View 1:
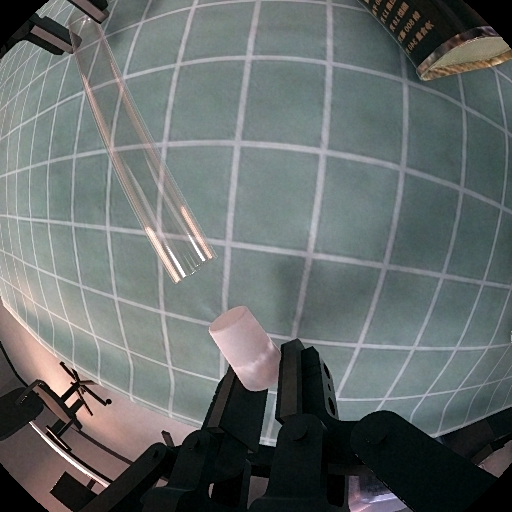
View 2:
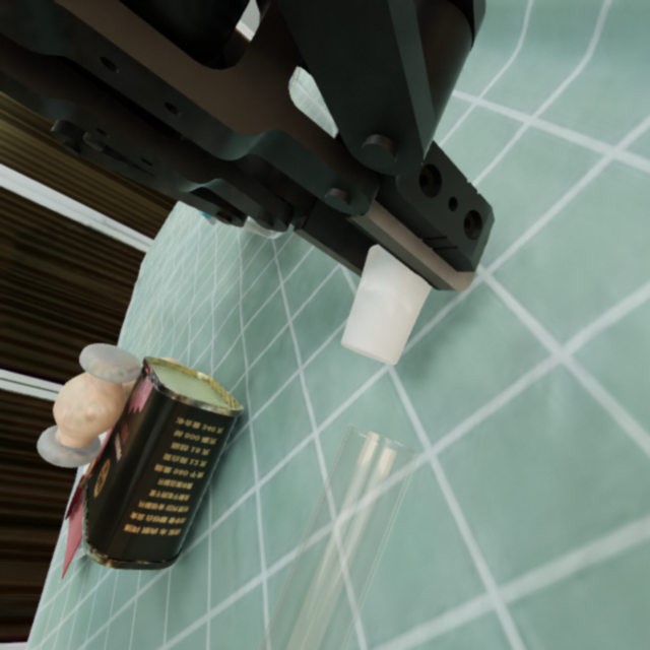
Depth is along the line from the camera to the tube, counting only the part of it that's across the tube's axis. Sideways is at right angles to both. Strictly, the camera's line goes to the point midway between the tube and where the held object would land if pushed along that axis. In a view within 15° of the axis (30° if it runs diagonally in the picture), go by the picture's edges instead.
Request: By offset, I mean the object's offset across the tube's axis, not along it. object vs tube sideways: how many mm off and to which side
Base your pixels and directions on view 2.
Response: 11.8 mm, left
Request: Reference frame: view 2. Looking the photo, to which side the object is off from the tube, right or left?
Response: Left
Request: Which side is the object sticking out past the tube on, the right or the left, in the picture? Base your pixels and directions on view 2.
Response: left
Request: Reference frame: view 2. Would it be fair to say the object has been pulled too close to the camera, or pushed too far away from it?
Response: pulled
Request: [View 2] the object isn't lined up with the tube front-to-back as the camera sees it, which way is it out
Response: forward, toward the camera
